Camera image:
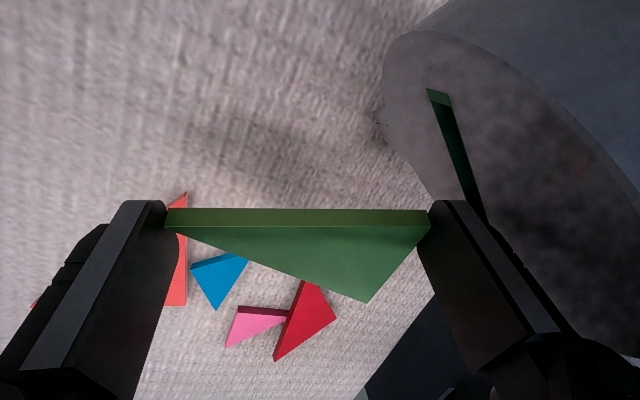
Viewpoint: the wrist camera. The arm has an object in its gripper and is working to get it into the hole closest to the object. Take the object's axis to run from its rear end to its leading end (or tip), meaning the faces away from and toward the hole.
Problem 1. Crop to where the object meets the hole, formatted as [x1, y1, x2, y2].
[250, 10, 640, 400]
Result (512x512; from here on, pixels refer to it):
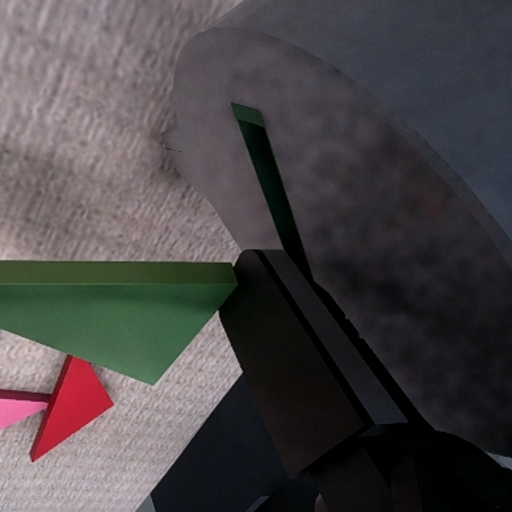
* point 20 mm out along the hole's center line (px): (209, 288)
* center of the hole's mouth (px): (289, 238)
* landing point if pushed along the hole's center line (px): (289, 239)
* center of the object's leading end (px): (235, 272)
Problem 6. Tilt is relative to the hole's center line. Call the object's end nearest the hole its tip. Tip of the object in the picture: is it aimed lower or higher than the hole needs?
lower
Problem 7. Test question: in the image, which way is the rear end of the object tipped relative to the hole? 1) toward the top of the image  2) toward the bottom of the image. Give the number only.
1
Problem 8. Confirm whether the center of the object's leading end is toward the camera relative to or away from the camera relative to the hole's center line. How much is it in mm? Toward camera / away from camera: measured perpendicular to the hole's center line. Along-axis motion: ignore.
away, 0.4 mm
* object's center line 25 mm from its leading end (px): (139, 311)
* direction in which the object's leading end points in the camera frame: [0.79, -0.42, -0.45]
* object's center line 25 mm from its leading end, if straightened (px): (140, 331)
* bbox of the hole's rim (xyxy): [237, 118, 328, 328]
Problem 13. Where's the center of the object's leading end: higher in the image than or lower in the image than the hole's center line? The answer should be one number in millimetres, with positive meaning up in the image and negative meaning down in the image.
-0.2
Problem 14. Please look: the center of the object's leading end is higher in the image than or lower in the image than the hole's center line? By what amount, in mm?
lower, 0.2 mm
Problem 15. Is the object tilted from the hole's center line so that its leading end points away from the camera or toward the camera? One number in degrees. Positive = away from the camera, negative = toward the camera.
-19
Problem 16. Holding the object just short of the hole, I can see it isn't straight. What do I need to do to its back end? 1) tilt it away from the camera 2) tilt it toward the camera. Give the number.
2
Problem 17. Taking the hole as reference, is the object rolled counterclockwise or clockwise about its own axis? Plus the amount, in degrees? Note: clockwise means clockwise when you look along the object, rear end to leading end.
clockwise, 15 degrees
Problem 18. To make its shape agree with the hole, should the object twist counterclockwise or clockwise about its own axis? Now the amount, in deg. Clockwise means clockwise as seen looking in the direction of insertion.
counterclockwise, 15 degrees
